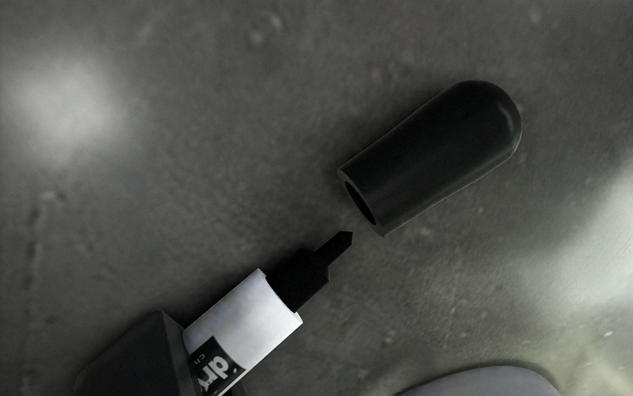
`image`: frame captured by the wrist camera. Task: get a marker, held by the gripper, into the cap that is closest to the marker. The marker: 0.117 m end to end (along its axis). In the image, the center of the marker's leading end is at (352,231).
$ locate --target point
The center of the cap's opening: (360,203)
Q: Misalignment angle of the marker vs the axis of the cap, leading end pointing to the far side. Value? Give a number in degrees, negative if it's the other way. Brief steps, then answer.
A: Leading end at (352,231)
30 mm back along its center line: (247,323)
If it were straight, that would be at (238,309)
The difference has a component of 0.9 px to the near side
At about 1.05 px/mm, that's 0.9 / 1.05 = 0.9 mm
Its tail end leans asin(0.9 / 30) = 2° that way, so its leading end points to the far side
Final answer: 2

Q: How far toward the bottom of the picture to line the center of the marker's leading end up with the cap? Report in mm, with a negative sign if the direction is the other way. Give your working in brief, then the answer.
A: Leading end at (352,231), cap at (360,203)
Gap along the axis ≈ 3.4 mm
Pushed straight in, it lands at (365,223)
Its miss has a component of 19.7 px toward the bottom of the picture
Scale that way ≈ 4.76 px/mm
Offset = 19.7 / 4.76 = 4.1 mm
Final answer: -4.1

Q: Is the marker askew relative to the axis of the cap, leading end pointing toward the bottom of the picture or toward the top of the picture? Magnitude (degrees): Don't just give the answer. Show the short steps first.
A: Leading end at (352,231)
30 mm back along its center line: (247,323)
If it were straight, that would be at (238,309)
The difference has a component of 16.0 px toward the bottom of the picture
At about 4.71 px/mm, that's 16.0 / 4.71 = 3.4 mm
Its tail end leans asin(3.4 / 30) = 7° that way, so its leading end points toward the top of the picture
Final answer: 7° up

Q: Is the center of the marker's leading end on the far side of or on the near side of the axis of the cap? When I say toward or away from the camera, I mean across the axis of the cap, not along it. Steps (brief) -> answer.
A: Leading end at (352,231), cap at (360,203)
Gap along the axis ≈ 3.4 mm
Pushed straight in, it lands at (365,223)
Its miss has a component of 7.0 px to the far side
Scale that way ≈ 0.72 px/mm
Offset = 7.0 / 0.72 = 9.7 mm
Final answer: far side
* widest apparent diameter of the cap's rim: 53 px
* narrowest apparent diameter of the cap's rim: 9 px
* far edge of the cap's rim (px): (357,205)
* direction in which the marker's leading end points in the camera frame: [0.76, -0.64, 0.12]
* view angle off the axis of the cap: 81°
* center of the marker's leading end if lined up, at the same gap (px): (346,212)
